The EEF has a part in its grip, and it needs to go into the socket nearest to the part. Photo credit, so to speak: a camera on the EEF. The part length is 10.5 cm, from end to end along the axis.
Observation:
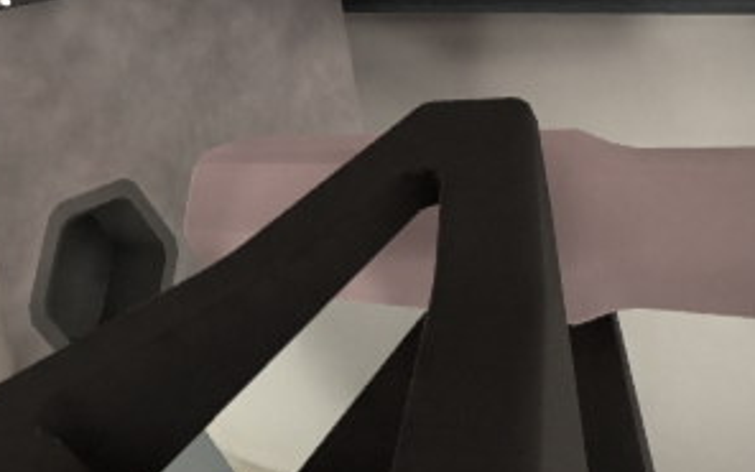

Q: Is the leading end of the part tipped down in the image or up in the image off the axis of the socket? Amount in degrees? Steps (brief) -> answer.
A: Leading end at (228, 211)
50 mm back along its center line: (547, 223)
If it were straight, that would be at (542, 230)
The difference has a component of 8.4 px up in the image
At about 8.66 px/mm, that's 8.4 / 8.66 = 1.0 mm
Its tail end leans asin(1.0 / 50) = 1° that way, so its leading end points down in the image
Answer: 1 deg down
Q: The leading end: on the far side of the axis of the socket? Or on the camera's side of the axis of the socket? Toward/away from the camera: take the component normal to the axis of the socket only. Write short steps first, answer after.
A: Leading end at (228, 211), socket at (108, 278)
Gap along the axis ≈ 21.6 mm
Pushed straight in, it lands at (132, 205)
Its miss has a component of 14.8 px away from the camera
Scale that way ≈ 4.62 px/mm
Offset = 14.8 / 4.62 = 3.2 mm
Answer: Far side
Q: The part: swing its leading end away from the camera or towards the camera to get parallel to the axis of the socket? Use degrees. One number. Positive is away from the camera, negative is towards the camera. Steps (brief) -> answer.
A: Leading end at (228, 211)
50 mm back along its center line: (547, 223)
If it were straight, that would be at (542, 230)
The difference has a component of 5.7 px away from the camera
At about 3.97 px/mm, that's 5.7 / 3.97 = 1.4 mm
Its tail end leans asin(1.4 / 50) = 2° that way, so its leading end points towards the camera
Answer: 2
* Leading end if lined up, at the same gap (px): (205, 291)
